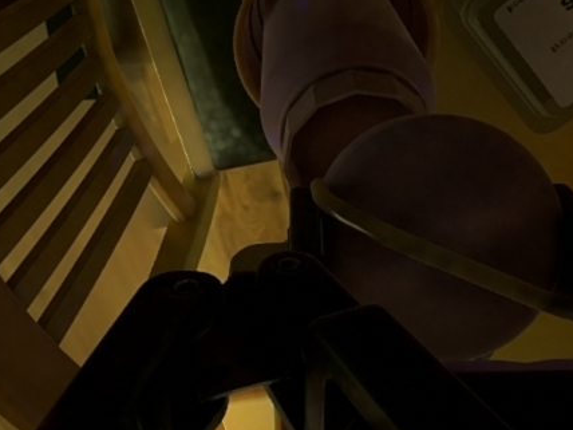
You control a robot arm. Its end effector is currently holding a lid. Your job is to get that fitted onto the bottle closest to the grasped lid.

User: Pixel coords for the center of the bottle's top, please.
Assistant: [361, 162]

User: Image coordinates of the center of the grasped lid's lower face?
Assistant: [425, 227]

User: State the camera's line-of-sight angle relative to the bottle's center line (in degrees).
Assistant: 31°

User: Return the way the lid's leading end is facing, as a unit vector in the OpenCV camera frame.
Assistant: [-0.03, -0.06, 1.00]

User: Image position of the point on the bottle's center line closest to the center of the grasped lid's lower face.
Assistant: [384, 255]

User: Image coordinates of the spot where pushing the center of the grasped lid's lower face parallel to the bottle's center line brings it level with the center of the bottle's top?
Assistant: [393, 138]

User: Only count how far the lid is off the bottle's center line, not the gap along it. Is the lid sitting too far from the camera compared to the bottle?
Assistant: No

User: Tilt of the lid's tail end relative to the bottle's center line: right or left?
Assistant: Right

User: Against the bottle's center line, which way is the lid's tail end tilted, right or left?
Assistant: Right

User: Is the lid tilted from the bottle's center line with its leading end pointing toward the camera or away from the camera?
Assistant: Away

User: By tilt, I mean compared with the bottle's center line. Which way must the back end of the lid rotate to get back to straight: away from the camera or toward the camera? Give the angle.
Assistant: Away from the camera, 24°

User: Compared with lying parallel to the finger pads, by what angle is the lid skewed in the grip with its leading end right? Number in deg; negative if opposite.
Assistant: 0
